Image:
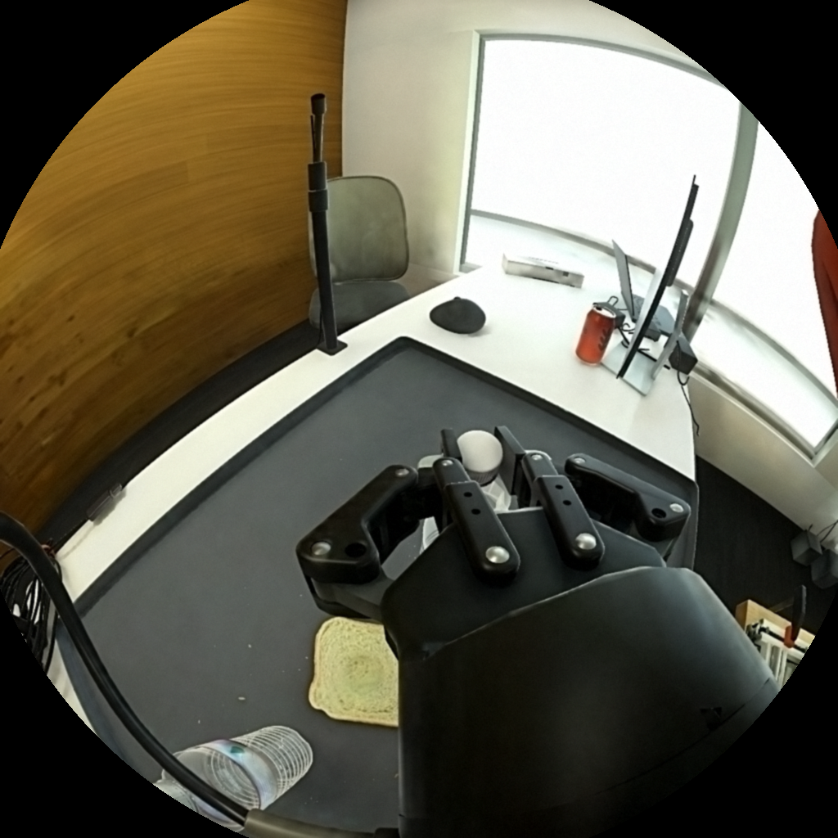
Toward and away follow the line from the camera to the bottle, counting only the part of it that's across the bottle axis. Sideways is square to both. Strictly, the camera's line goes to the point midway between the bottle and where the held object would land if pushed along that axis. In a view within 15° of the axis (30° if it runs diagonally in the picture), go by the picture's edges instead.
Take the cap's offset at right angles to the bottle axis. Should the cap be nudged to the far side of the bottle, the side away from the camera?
No

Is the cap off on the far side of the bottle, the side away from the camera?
Yes

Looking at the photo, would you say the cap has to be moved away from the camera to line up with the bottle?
No

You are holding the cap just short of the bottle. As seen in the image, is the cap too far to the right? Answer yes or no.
No

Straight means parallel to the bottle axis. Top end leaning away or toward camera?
toward

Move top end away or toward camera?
away

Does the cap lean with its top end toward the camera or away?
toward
